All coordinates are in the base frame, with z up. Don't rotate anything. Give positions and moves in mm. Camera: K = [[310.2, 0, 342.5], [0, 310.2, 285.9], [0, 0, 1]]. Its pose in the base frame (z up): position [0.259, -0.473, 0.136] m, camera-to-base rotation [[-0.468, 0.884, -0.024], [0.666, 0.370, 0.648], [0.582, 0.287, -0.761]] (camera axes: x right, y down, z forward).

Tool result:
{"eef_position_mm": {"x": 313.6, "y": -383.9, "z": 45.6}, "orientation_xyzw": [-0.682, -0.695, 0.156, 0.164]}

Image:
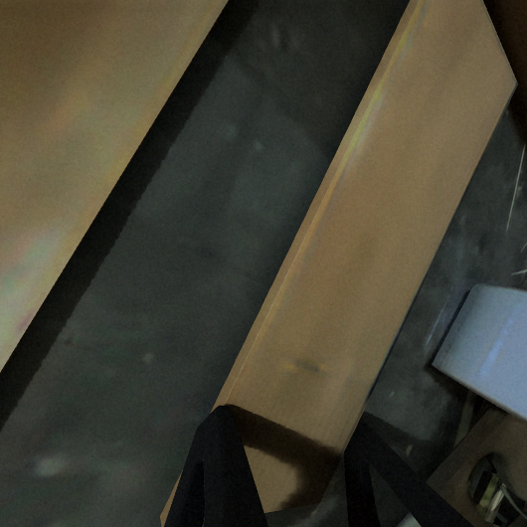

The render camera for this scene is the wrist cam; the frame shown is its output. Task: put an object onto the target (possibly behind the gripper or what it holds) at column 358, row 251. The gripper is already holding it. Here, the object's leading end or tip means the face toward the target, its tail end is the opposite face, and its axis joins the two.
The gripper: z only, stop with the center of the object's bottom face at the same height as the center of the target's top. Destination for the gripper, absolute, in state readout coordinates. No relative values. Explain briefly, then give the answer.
Now at {"x": 313.6, "y": -383.9, "z": 45.6}
Move by {"x": 0.0, "y": 0.0, "z": -6.9}
x: 313.6 + 0.0 = 313.6
y: -383.9 + 0.0 = -383.9
z: 45.6 - 6.9 = 38.7
=> {"x": 313.6, "y": -383.9, "z": 38.7}
